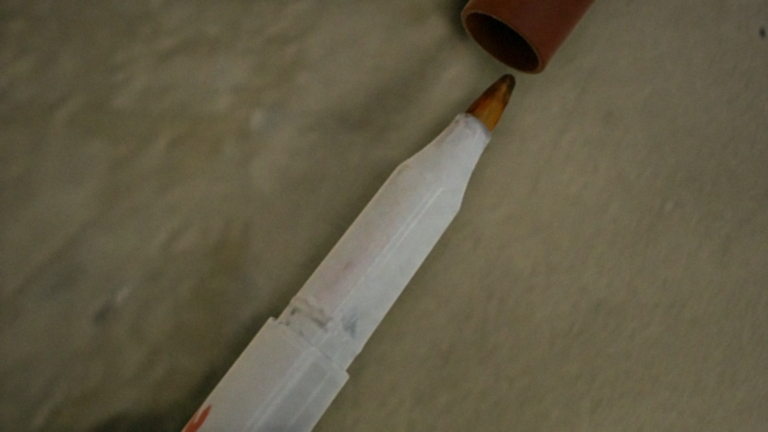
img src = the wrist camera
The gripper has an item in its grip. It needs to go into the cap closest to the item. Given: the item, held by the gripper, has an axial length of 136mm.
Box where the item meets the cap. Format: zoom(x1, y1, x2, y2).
zoom(280, 0, 610, 330)
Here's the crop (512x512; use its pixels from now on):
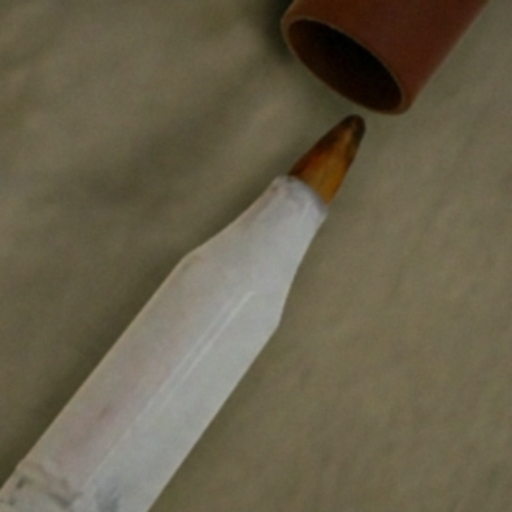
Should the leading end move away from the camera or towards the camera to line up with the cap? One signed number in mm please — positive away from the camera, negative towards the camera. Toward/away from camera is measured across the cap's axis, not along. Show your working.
Leading end at [360, 118], cap at [344, 65]
Gap along the axis ≈ 1.5 mm
Pushed straight in, it lands at [372, 101]
Its miss has a component of 12.1 px away from the camera
Scale that way ≈ 5.35 px/mm
Offset = 12.1 / 5.35 = 2.3 mm
Answer: -2.3
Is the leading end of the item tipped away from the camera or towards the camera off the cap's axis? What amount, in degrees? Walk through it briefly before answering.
Leading end at [360, 118]
30 mm back along its center line: [106, 458]
If it were straight, that would be at [106, 462]
The difference has a component of 2.0 px towards the camera
At about 0.79 px/mm, that's 2.0 / 0.79 = 2.5 mm
Its tail end leans asin(2.5 / 30) = 5° that way, so its leading end points away from the camera
Answer: away, 5 deg
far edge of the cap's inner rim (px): [330, 86]
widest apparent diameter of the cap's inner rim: 135 px
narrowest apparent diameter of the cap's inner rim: 51 px
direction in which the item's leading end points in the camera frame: [0.59, -0.78, 0.23]
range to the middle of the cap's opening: 9.8 cm
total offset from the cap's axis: 3.8 mm
